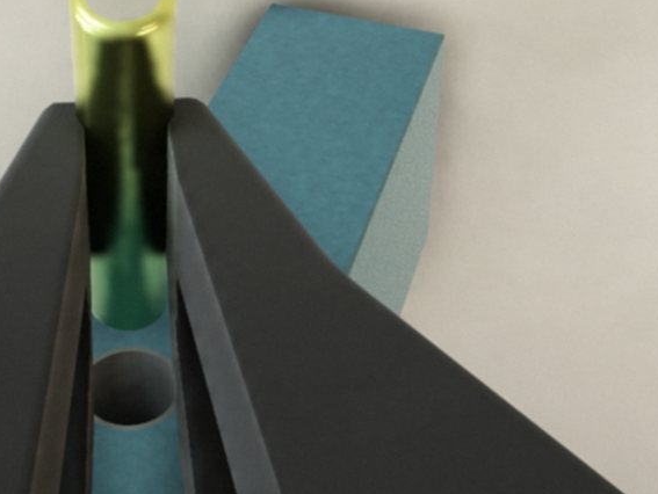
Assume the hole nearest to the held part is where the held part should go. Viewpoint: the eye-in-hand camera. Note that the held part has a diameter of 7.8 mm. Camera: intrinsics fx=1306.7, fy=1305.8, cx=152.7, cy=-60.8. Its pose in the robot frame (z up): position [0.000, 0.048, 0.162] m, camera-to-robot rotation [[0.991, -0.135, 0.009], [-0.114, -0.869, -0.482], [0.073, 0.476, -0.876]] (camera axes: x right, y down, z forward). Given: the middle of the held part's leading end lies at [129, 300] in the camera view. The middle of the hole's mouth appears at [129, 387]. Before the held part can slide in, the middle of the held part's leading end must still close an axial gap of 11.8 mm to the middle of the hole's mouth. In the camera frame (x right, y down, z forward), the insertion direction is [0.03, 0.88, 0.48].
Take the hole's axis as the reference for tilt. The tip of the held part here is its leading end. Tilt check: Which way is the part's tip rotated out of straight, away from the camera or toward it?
The tip is rotated 14.9° away from the camera.
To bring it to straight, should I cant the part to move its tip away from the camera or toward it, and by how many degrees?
Tip toward the camera, 14.9°
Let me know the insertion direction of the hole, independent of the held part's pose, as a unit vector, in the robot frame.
[-0.08, -1.00, 0.00]
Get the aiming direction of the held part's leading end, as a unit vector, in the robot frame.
[-0.09, -0.96, -0.26]
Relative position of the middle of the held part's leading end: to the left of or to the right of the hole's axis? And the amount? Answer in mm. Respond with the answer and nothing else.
right, 0.4 mm
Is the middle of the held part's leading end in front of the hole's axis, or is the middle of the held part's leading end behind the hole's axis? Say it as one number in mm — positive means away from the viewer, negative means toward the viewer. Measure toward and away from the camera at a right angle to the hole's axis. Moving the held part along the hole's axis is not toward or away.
-0.4
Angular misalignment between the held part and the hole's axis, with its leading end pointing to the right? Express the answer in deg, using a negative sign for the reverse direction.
-1.1
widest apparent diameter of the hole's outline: 95 px
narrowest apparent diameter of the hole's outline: 74 px
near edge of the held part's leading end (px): [131, 338]
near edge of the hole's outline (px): [132, 425]
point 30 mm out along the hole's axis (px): [114, 142]
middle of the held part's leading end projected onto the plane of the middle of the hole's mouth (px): [134, 390]
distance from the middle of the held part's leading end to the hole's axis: 0.6 mm
